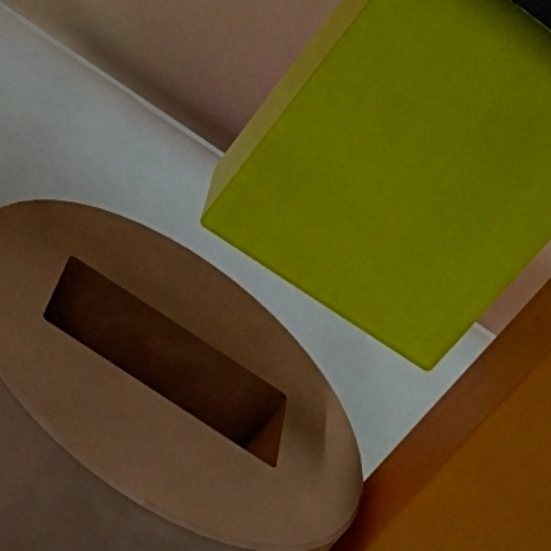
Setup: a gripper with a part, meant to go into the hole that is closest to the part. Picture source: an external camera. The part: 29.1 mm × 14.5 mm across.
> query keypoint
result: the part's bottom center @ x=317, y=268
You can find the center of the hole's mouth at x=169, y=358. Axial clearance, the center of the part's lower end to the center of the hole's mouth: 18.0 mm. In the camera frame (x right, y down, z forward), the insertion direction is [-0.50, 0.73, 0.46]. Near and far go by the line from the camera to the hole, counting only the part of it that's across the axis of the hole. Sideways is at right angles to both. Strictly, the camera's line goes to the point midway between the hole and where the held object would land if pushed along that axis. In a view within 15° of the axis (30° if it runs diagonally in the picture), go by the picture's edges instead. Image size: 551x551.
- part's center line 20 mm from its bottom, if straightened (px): x=431, y=129

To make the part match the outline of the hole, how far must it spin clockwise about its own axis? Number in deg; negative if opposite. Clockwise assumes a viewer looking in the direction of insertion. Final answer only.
1.1

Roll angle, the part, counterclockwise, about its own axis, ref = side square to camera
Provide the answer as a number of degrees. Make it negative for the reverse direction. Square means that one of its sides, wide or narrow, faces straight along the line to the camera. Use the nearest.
14.4
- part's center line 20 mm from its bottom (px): x=431, y=130

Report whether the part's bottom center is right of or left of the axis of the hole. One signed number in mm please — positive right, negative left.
6.4

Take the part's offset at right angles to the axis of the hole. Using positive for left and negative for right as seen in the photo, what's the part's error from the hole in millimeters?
-6.4 mm
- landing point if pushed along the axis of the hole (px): x=224, y=382
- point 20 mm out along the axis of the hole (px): x=272, y=228

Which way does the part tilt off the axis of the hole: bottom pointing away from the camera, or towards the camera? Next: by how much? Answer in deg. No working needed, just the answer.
0.6° away

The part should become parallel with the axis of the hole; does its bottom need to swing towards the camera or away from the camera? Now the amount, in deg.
0.6° towards

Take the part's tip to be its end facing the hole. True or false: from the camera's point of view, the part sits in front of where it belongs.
False
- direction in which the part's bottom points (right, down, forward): [-0.50, 0.73, 0.47]
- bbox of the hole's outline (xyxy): [41, 254, 287, 469]
